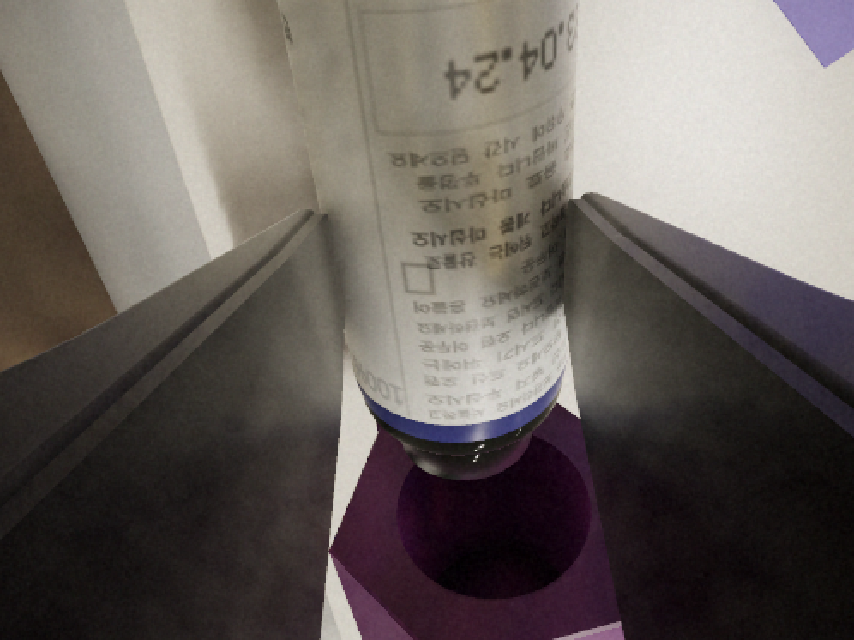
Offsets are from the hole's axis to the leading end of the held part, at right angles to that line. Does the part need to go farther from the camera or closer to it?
Closer to the camera, by 2 mm.
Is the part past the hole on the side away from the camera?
Yes
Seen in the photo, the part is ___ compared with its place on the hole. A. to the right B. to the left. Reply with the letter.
B
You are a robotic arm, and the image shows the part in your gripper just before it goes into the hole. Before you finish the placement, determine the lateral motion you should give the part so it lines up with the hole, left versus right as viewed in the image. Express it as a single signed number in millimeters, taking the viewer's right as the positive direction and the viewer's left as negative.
+2 mm
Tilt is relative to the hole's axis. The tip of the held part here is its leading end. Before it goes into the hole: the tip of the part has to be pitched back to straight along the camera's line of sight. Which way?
Away from the lens
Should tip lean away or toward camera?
away
